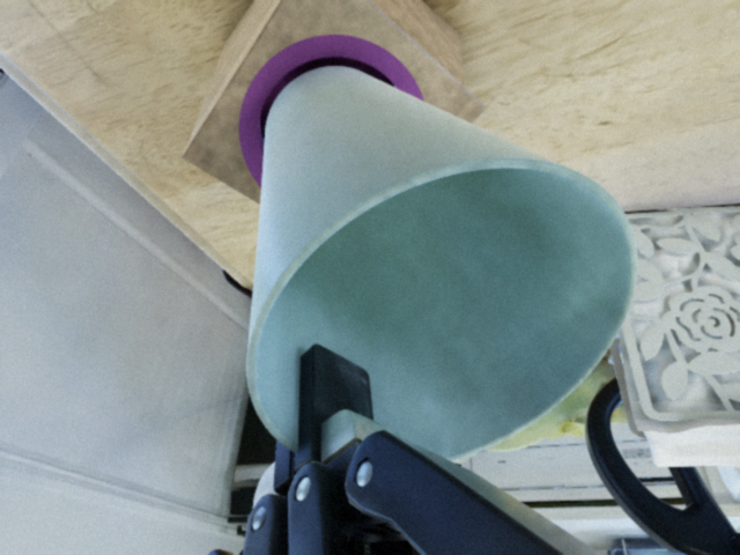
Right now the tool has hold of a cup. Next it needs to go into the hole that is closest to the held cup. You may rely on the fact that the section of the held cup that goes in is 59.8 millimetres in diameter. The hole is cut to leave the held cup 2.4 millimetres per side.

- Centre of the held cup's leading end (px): (332,135)
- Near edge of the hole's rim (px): (317,58)
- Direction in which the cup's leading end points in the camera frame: [-0.27, -0.58, 0.77]
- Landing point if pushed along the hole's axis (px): (331,131)
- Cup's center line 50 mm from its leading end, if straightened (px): (344,186)

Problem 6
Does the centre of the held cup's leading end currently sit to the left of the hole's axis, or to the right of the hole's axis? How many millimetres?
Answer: Left, 1.1 mm

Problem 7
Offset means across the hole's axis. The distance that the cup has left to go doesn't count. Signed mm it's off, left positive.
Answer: 1.1 mm

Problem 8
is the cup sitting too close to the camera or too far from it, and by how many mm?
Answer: too close to the camera, 3.1 mm

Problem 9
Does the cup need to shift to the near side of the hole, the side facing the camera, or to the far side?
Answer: far

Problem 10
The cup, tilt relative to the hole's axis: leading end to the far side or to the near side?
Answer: Near side

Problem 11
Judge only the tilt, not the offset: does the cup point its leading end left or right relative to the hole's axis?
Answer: Left

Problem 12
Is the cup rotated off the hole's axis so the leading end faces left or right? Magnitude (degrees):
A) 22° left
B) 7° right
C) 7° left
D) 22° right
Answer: C
